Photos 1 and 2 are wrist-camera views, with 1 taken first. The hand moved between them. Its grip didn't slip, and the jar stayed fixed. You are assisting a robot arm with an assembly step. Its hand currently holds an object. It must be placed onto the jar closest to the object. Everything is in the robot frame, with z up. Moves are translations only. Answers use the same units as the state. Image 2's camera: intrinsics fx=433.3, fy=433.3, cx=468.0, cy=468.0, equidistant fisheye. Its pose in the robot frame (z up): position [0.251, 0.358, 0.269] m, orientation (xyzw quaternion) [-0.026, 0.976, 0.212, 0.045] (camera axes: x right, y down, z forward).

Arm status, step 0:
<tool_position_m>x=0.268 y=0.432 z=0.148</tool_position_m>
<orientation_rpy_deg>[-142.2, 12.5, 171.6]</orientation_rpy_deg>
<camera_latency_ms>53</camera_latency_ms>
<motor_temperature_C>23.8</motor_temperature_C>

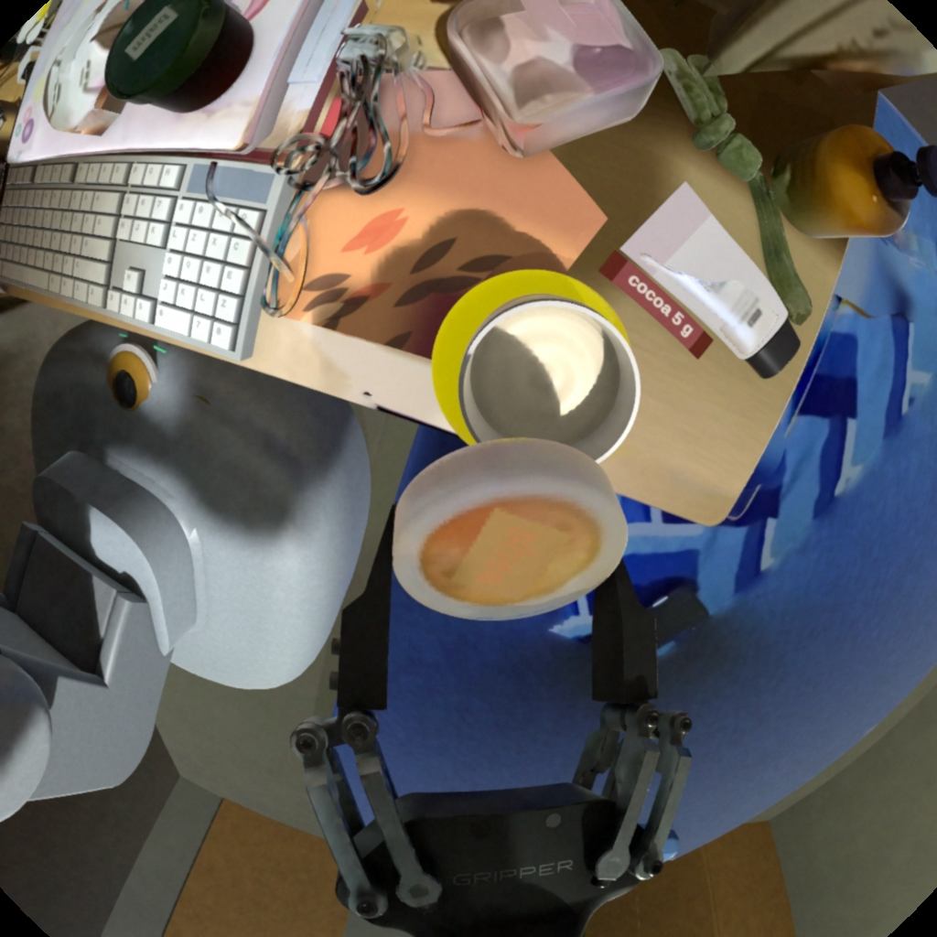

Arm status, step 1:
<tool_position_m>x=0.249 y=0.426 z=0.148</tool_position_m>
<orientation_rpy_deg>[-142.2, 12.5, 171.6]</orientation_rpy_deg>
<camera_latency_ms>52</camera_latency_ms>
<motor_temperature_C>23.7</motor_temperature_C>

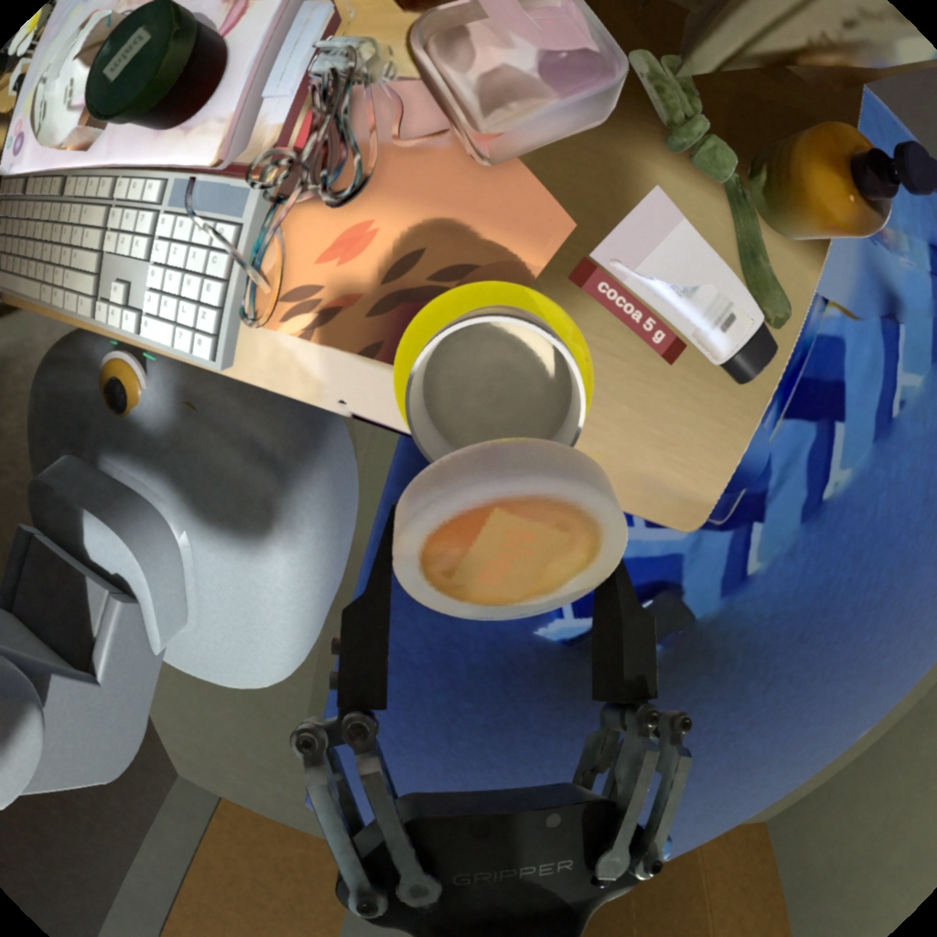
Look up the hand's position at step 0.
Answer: x=0.268 y=0.432 z=0.148
